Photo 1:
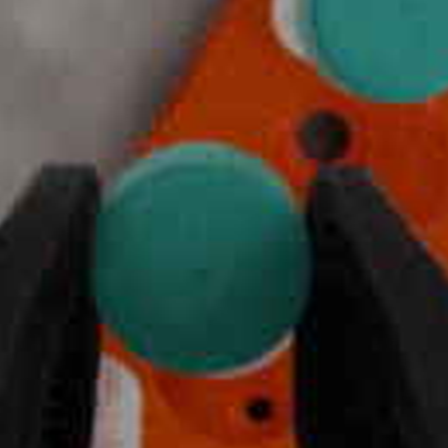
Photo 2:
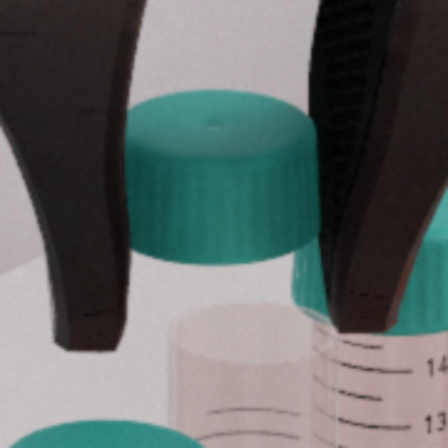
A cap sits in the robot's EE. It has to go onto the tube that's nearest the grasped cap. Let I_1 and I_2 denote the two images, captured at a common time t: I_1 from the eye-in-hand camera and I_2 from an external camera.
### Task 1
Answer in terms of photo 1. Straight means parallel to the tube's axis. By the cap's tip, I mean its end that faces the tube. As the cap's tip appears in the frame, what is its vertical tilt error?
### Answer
Tip tilted up
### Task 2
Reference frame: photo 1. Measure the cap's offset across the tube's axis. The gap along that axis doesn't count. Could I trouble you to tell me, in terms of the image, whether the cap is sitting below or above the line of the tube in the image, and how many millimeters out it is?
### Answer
Above, 8 mm
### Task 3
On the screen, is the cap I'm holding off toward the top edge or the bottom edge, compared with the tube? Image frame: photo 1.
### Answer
top
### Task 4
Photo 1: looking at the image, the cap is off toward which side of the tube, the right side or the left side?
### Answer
the left side
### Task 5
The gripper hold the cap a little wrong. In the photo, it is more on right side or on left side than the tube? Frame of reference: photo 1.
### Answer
Left side
